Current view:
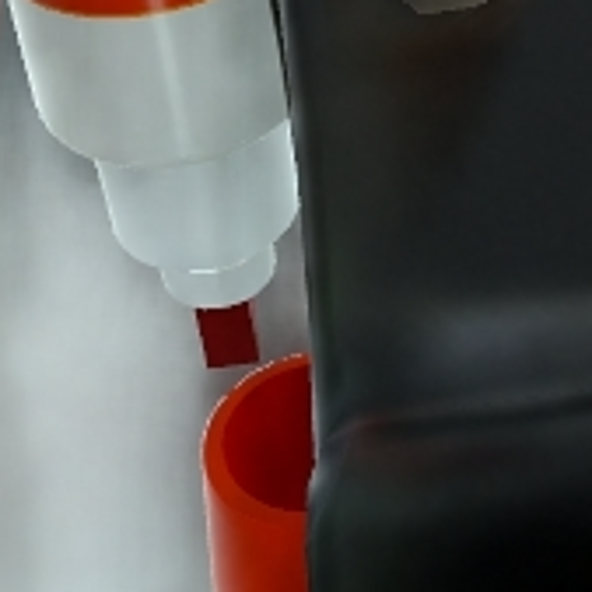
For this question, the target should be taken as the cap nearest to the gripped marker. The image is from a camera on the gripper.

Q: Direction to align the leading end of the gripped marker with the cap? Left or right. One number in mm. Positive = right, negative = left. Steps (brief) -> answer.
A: Leading end at (233, 347), cap at (316, 434)
Gap along the axis ≈ 8.6 mm
Pushed straight in, it lands at (252, 446)
Its miss has a component of 65.1 px left
Scale that way ≈ 15.9 px/mm
Offset = 65.1 / 15.9 = 4.1 mm
So: 4.1
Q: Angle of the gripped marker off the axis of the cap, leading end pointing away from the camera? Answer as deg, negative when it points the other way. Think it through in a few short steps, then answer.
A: If it were straight, the gripped marker would be seen about 45° from end-on
It's seen about 46° from end-on
Its back end leans 46 - 45 = 1° farther from the camera, so its leading end points closer to the camera
So: -1
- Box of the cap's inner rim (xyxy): [223, 364, 411, 511]
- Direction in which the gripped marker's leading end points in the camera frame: [0.12, 0.86, 0.50]
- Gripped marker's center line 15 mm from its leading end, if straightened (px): (196, 160)
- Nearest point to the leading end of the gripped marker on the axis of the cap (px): (299, 336)
